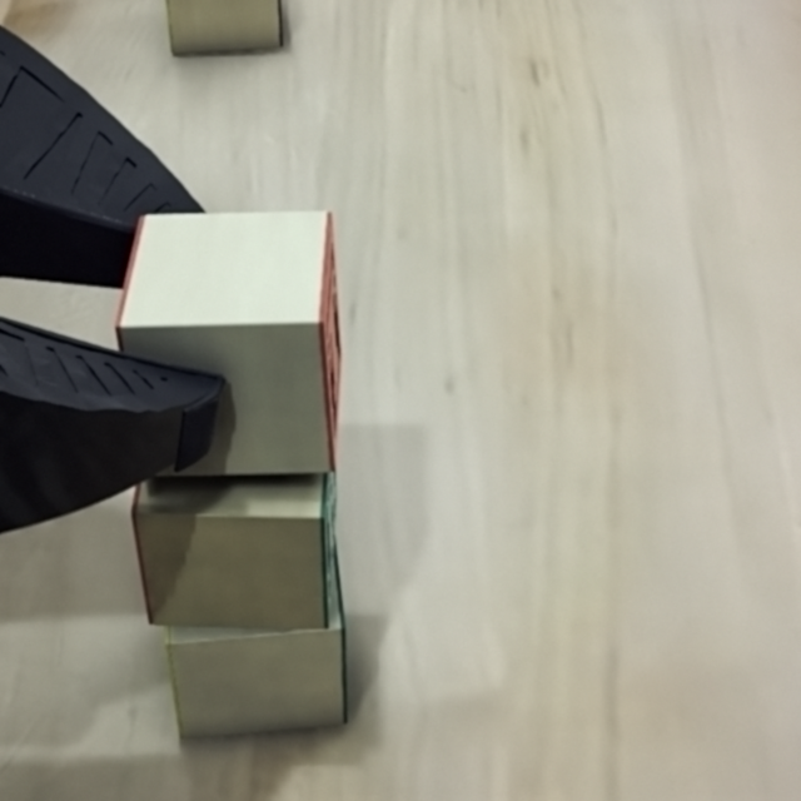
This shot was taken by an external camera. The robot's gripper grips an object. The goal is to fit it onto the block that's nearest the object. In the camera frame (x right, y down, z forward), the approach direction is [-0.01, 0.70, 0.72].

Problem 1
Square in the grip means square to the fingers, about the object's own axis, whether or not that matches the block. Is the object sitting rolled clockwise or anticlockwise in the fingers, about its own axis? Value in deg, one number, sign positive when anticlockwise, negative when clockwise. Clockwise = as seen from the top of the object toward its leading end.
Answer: -4

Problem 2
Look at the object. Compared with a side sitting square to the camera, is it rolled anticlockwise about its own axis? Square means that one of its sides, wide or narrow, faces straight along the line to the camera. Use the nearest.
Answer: No

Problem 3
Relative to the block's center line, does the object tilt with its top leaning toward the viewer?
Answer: No

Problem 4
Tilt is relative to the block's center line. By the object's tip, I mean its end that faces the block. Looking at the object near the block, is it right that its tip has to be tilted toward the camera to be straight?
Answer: No

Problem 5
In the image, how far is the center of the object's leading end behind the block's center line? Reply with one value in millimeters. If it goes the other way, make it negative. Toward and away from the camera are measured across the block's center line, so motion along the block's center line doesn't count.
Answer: +3.8

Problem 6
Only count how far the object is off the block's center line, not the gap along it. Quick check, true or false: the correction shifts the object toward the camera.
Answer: True

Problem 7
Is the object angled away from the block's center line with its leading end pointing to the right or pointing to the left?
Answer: Right

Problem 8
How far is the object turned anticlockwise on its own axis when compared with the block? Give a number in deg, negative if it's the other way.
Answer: +1
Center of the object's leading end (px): (245, 414)
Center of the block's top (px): (236, 445)
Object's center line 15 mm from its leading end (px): (236, 340)
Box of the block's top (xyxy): [129, 378, 335, 518]
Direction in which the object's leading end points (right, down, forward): [0.03, 0.77, 0.63]
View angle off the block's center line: 43°
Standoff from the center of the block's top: 3.1 mm
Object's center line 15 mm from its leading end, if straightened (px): (240, 347)
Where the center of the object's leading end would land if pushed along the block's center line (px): (246, 427)
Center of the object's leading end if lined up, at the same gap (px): (235, 432)
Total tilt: 7°
